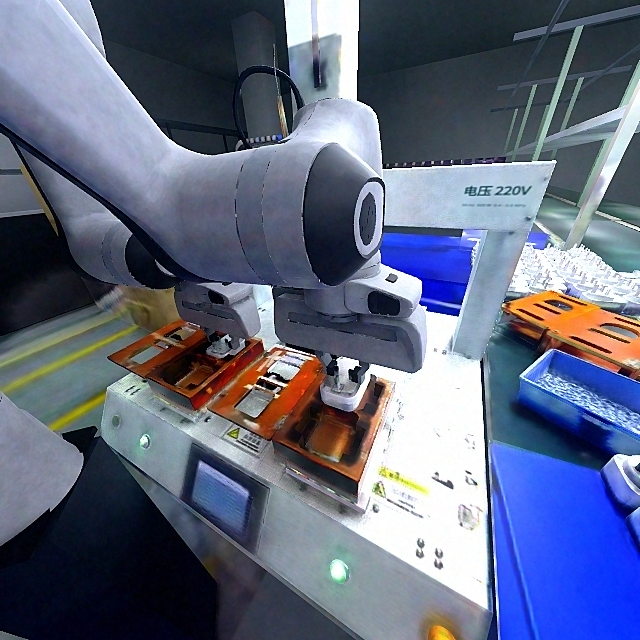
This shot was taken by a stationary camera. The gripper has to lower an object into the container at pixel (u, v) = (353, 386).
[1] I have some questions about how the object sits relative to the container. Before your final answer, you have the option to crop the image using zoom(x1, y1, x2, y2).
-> zoom(250, 330, 410, 490)
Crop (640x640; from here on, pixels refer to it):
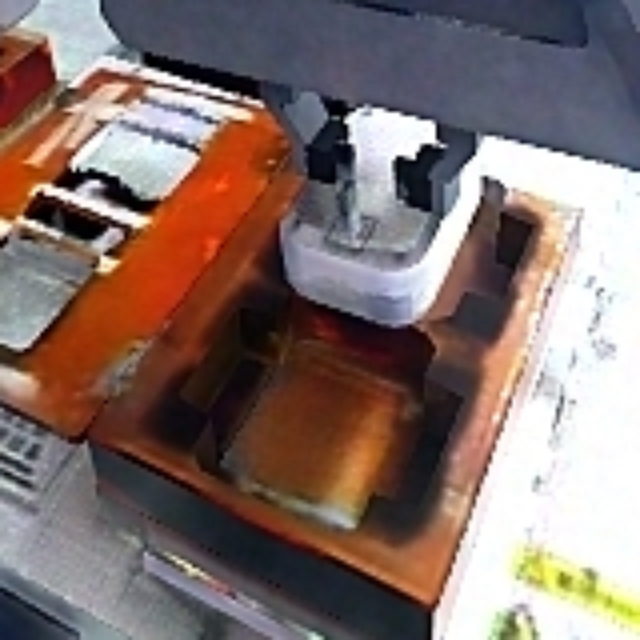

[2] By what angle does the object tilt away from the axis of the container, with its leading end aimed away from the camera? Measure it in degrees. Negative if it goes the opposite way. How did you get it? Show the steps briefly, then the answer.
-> If it were straight, the object would be seen about 44° from end-on
It's seen about 42° from end-on
Its back end leans 44 - 42 = 2° towards the camera, so its leading end points away from the camera
So: 2
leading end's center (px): (386, 236)
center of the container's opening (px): (413, 225)
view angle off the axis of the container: 44°
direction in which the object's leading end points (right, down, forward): [0.11, 0.84, 0.53]
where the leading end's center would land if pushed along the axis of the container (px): (385, 293)
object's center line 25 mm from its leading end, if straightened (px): (387, 187)
